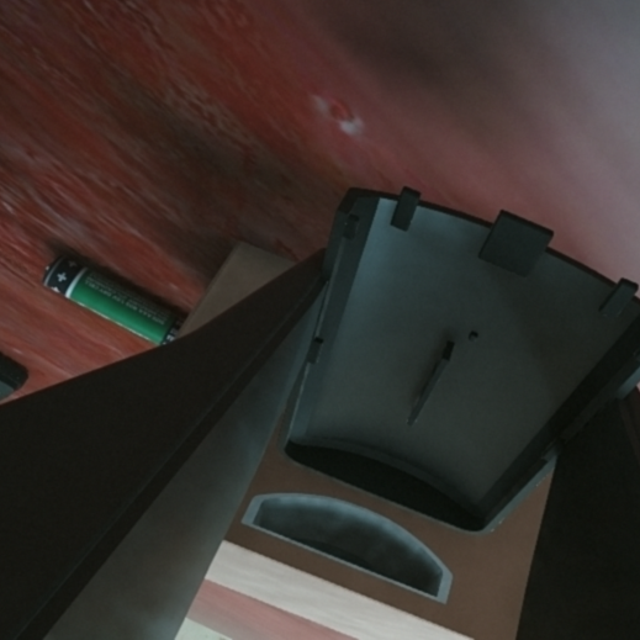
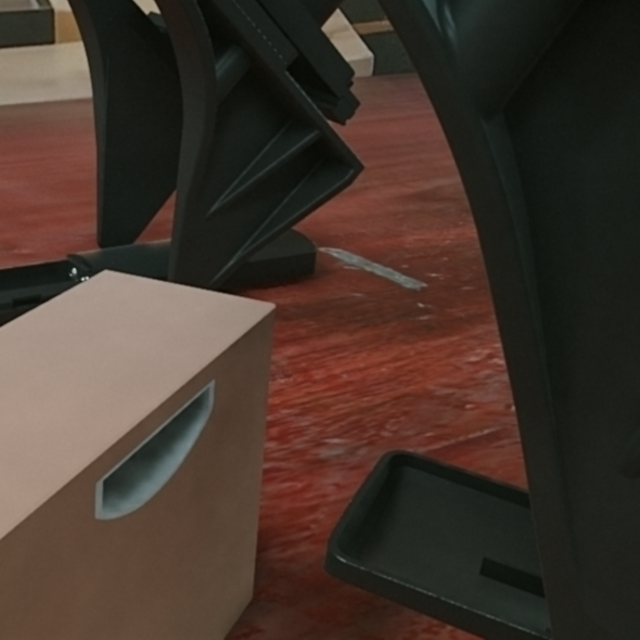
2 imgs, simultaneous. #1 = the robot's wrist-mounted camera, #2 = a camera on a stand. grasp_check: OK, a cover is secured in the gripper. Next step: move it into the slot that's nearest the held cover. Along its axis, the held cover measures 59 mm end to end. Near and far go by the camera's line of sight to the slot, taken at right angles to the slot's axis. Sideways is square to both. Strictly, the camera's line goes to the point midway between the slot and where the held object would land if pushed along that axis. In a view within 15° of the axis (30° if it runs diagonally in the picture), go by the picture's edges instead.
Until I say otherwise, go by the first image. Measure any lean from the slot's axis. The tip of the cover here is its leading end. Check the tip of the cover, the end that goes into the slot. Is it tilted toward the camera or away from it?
Toward the camera

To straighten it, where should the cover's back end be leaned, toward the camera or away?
It should be leaned toward the camera.
